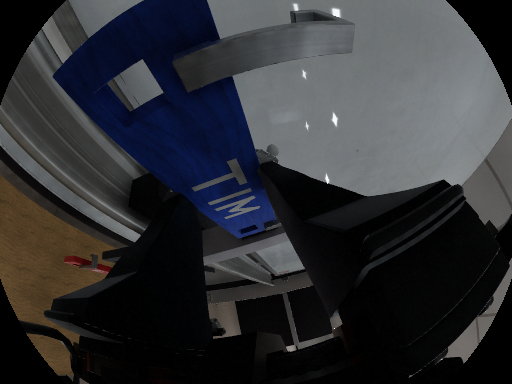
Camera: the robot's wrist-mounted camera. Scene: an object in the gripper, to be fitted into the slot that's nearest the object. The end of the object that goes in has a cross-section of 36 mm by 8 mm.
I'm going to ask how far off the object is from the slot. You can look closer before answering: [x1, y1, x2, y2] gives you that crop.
[190, 90, 370, 270]
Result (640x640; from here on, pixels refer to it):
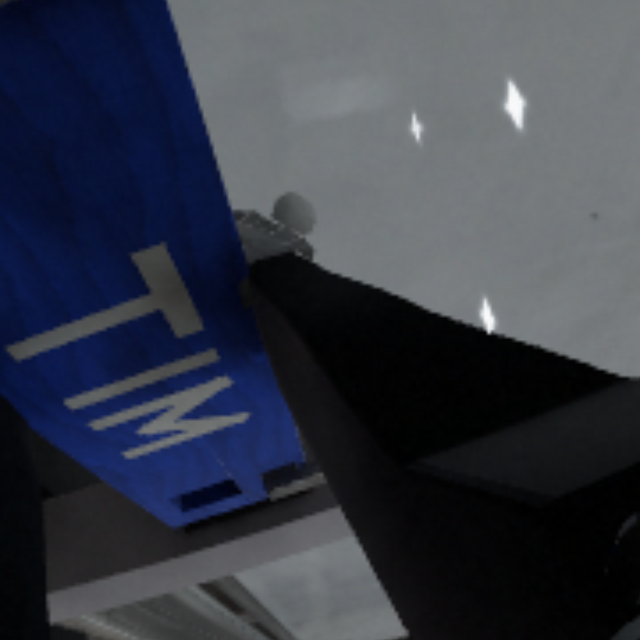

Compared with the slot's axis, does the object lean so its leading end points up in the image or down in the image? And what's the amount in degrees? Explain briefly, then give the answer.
Leading end at (237, 491)
50 mm back along its center line: (187, 426)
If it were straight, that would be at (179, 407)
The difference has a component of 19.3 px down in the image
At about 5.15 px/mm, that's 19.3 / 5.15 = 3.7 mm
Its tail end leans asin(3.7 / 50) = 4° that way, so its leading end points up in the image
Final answer: 4° up

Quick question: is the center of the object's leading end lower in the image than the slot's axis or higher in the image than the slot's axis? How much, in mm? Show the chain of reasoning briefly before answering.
Leading end at (237, 491), slot at (237, 496)
Gap along the axis ≈ 19.3 mm
Pushed straight in, it lands at (251, 512)
Its miss has a component of 17.0 px down in the image
Scale that way ≈ 3.47 px/mm
Offset = 17.0 / 3.47 = 4.9 mm
Final answer: 4.9 mm lower

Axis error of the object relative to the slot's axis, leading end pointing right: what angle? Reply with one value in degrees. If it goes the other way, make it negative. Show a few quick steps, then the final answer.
Leading end at (237, 491)
50 mm back along its center line: (187, 426)
If it were straight, that would be at (179, 407)
The difference has a component of 8.3 px right
At about 5.45 px/mm, that's 8.3 / 5.45 = 1.5 mm
Its tail end leans asin(1.5 / 50) = 2° that way, so its leading end points left
Final answer: -2

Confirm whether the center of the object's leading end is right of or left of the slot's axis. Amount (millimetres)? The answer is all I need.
3.8 mm right
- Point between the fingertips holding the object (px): (119, 308)
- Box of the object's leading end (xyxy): [164, 453, 311, 528]
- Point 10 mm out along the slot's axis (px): (229, 485)
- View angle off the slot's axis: 21°
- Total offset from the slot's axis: 6.2 mm
